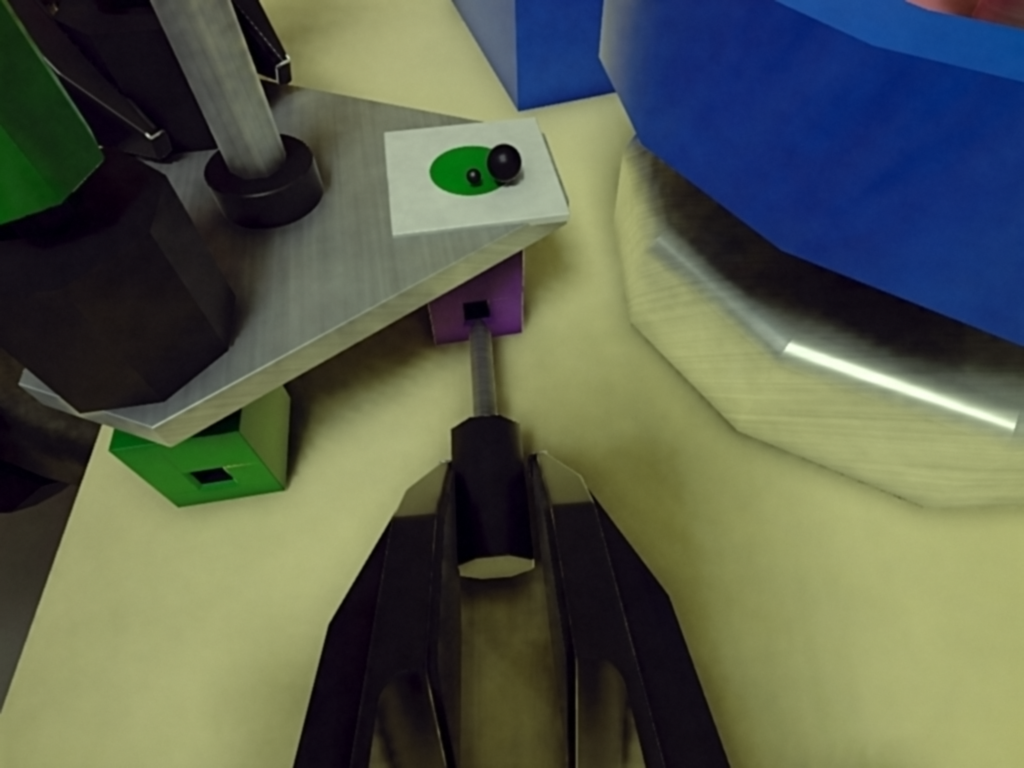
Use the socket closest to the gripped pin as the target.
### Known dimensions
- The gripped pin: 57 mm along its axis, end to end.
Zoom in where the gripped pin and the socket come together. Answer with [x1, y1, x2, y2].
[410, 260, 570, 420]
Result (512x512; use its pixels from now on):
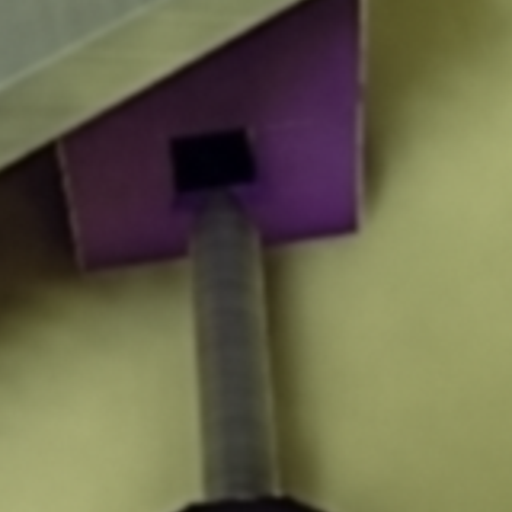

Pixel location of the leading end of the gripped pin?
x=220, y=193

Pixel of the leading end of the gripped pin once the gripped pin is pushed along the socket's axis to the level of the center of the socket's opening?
x=215, y=164

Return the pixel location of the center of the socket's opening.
x=214, y=166

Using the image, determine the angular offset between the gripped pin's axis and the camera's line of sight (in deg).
51

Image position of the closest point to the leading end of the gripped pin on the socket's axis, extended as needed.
x=220, y=195

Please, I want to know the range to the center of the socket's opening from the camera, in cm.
13.6 cm

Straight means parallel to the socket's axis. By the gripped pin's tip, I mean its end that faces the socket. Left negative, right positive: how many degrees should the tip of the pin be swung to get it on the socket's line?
-5°

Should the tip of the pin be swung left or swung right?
It should be swung left.

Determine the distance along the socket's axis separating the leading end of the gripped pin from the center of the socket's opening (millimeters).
2.9

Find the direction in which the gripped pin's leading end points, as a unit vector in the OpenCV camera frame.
[-0.08, -0.84, 0.54]
